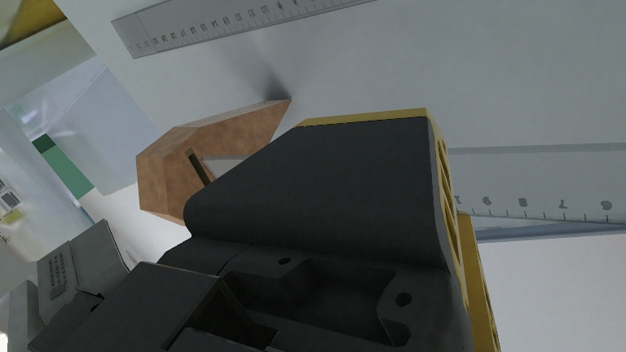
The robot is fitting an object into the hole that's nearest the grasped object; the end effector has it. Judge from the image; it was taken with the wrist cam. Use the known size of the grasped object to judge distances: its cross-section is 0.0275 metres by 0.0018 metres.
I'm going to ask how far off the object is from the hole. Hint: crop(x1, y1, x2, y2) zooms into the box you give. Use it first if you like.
crop(130, 120, 240, 230)
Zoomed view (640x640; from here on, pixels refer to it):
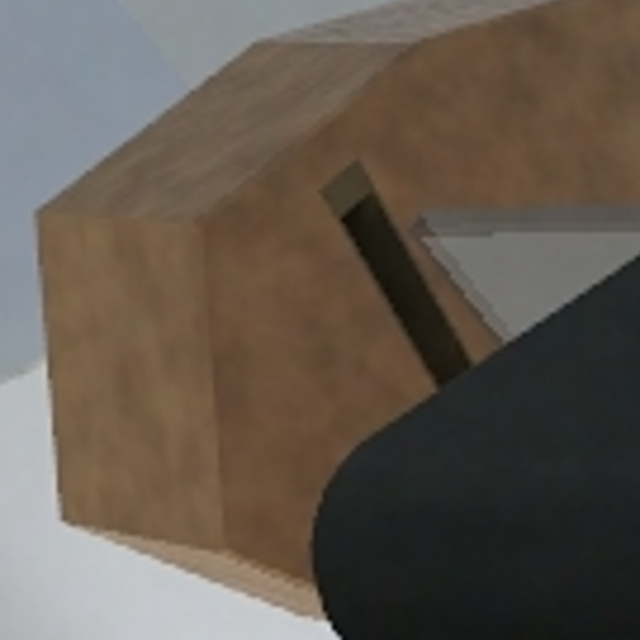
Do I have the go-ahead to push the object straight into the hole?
No. Swing the object's tail end 3.6° toward the bottom of the picture, pivoting on its leading end. Roll it 7.8° clockwise, as seen from its tail end. Shift the object 0.7 mm toward the bottom of the picture and 6.4 mm to the far side. Then push it straight in.
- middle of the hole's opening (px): [440, 350]
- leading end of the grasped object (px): [512, 349]
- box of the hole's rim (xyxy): [339, 190, 534, 502]
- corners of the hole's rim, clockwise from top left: [339, 217], [372, 190], [534, 473], [505, 502]
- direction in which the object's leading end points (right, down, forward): [-0.79, -0.01, 0.61]
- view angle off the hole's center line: 38.9°
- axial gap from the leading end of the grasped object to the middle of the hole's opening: 16.4 mm
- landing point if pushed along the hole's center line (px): [378, 334]
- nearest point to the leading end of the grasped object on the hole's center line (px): [575, 366]
